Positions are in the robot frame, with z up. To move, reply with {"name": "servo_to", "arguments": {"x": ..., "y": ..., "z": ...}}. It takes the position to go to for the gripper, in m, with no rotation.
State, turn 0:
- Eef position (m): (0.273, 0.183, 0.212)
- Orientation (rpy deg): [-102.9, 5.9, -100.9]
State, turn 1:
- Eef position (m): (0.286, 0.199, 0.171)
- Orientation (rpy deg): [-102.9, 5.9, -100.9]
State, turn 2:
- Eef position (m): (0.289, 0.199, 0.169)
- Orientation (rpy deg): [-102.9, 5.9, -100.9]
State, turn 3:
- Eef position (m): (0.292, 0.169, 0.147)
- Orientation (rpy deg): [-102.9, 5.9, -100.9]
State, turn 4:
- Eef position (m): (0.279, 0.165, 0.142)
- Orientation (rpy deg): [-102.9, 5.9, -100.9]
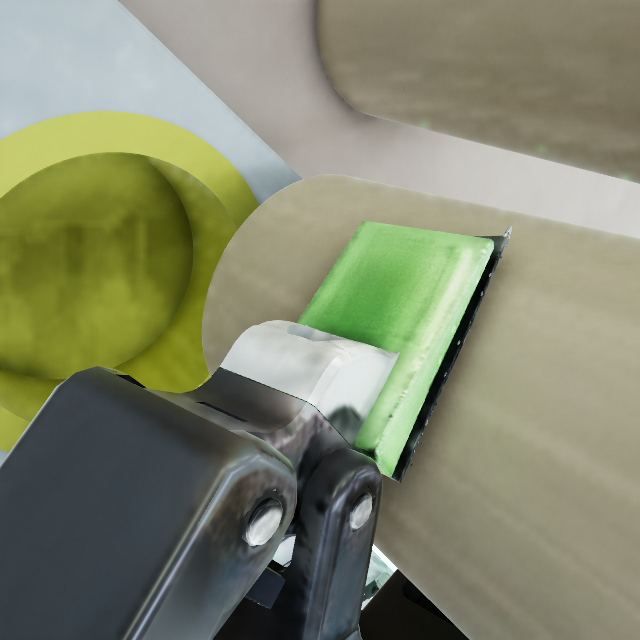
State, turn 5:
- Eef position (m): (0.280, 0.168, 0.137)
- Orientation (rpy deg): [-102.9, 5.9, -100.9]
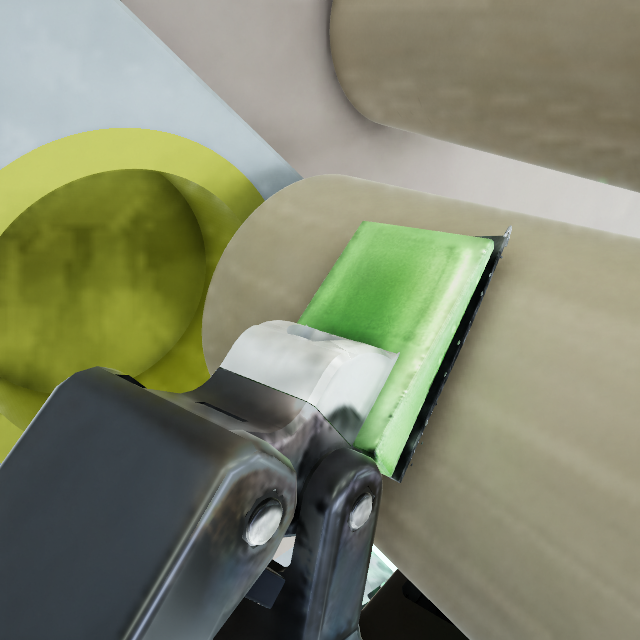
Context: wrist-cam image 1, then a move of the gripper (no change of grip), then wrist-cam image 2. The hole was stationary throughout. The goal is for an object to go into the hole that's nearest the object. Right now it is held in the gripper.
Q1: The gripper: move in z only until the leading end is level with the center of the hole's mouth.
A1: {"name": "servo_to", "arguments": {"x": 0.280, "y": 0.168, "z": 0.124}}
